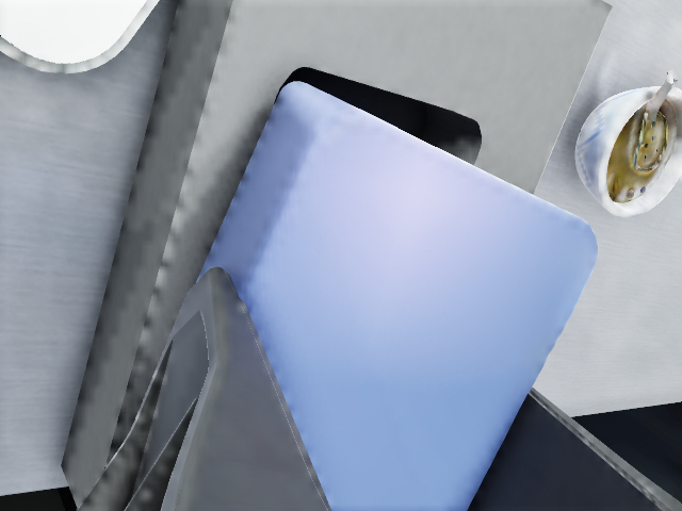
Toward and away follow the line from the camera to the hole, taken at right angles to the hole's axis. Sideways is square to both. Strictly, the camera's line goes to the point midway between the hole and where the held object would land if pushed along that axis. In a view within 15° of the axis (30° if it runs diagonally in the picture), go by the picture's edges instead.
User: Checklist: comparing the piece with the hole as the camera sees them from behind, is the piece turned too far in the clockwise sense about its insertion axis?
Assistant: Yes
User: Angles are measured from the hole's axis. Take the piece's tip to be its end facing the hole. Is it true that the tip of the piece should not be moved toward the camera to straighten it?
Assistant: No
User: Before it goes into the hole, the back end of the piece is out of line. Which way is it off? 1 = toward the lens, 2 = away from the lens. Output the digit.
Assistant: 1
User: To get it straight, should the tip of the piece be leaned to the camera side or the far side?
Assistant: Lean it 16° to the camera side.
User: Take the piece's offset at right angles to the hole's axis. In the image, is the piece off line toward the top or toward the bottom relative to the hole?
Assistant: Toward the bottom
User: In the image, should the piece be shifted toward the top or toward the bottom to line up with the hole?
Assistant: Toward the top
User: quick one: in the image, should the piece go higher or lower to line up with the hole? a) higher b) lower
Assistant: a
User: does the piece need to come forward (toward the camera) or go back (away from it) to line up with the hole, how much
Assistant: back, 6.9 mm
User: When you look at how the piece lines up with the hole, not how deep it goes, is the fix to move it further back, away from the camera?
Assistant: Yes
